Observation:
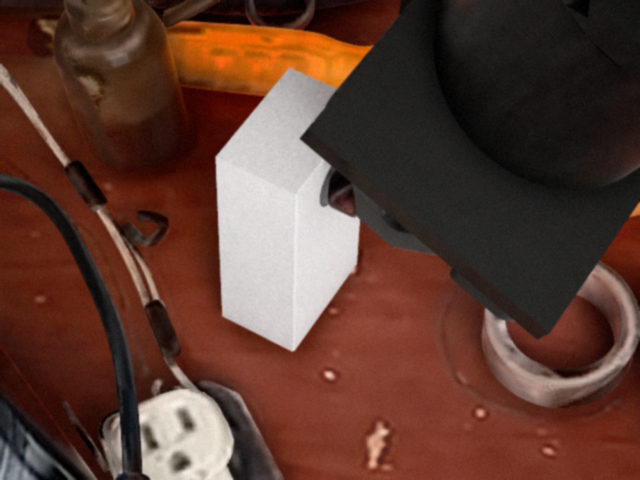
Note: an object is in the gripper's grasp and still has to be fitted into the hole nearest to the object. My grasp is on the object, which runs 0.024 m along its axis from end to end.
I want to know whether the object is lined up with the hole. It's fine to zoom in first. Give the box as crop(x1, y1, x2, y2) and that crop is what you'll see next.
crop(280, 150, 380, 250)
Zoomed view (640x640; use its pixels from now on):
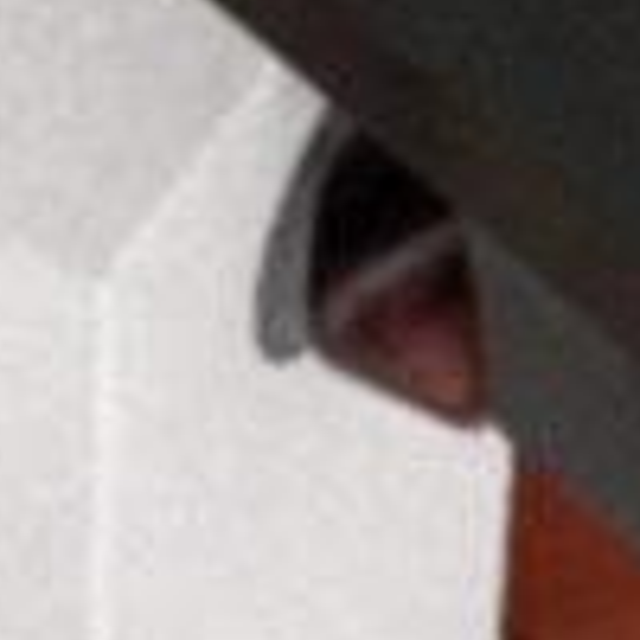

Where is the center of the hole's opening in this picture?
[364, 168]

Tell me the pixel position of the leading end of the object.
[384, 189]

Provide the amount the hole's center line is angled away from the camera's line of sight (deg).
73°

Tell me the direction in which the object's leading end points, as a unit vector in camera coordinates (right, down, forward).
[-0.83, -0.42, 0.36]

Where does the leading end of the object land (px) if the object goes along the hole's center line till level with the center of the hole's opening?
[349, 173]

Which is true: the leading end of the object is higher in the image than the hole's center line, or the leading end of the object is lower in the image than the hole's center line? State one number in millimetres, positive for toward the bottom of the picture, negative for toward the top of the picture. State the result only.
0

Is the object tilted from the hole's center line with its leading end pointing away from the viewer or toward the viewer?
away

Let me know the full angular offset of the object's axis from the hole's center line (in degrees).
4°
